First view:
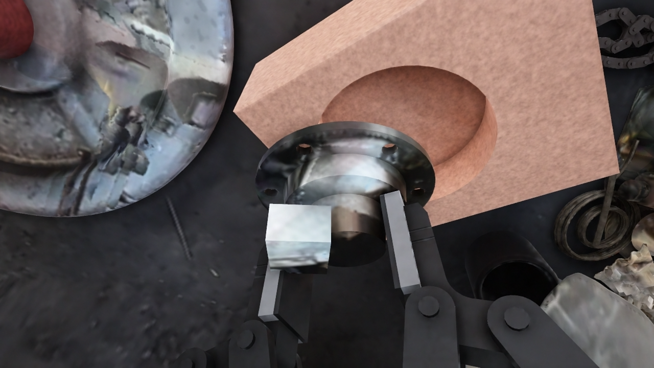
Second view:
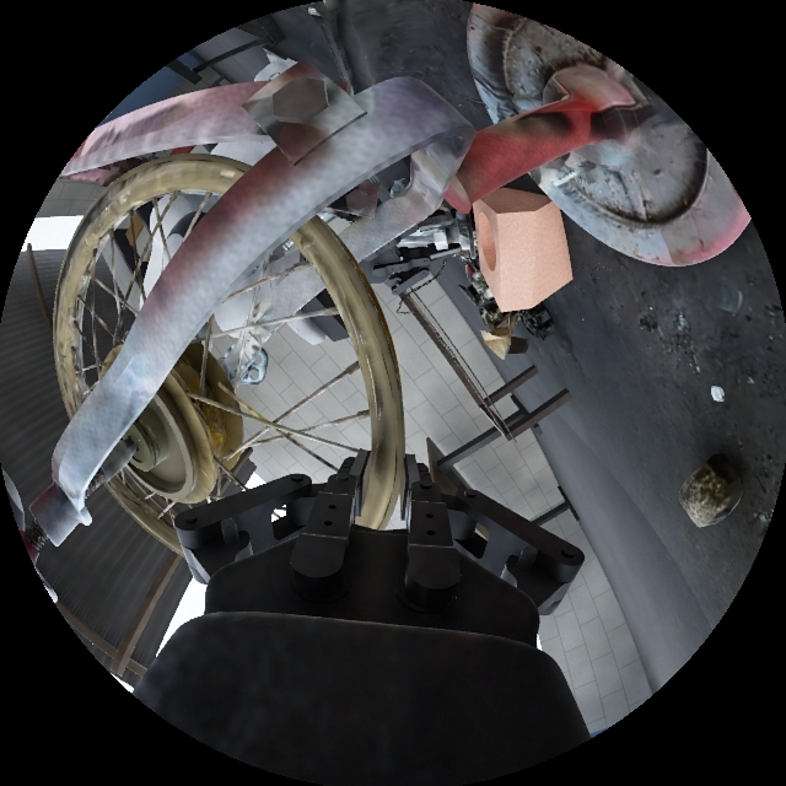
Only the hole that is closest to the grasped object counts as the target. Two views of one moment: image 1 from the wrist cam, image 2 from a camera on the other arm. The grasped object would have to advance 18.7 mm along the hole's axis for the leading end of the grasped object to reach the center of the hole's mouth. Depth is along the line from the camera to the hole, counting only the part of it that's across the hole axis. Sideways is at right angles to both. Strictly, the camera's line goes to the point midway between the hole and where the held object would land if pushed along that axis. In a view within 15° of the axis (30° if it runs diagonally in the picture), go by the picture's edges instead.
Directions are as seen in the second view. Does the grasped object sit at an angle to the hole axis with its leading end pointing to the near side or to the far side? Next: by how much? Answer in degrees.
8° to the near side

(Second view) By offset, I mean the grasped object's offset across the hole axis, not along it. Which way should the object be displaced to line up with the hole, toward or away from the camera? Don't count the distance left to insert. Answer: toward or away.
away

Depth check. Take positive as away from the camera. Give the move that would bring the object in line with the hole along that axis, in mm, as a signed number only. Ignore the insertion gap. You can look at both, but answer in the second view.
+16.6

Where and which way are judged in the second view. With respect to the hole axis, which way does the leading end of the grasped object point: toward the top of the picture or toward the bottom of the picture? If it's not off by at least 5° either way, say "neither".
neither

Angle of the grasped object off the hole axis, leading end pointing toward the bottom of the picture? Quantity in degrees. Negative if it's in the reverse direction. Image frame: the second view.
3
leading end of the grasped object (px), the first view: [344, 183]
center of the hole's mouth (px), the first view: [402, 147]
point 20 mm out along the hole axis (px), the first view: [405, 180]
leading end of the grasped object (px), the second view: [471, 229]
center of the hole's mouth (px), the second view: [486, 241]
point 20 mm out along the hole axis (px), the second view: [470, 243]
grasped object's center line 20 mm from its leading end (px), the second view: [453, 230]
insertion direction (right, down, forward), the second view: [0.97, -0.16, -0.21]
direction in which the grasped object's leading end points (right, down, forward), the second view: [0.95, -0.03, -0.31]
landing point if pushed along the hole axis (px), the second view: [487, 227]
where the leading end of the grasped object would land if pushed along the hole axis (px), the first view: [347, 153]
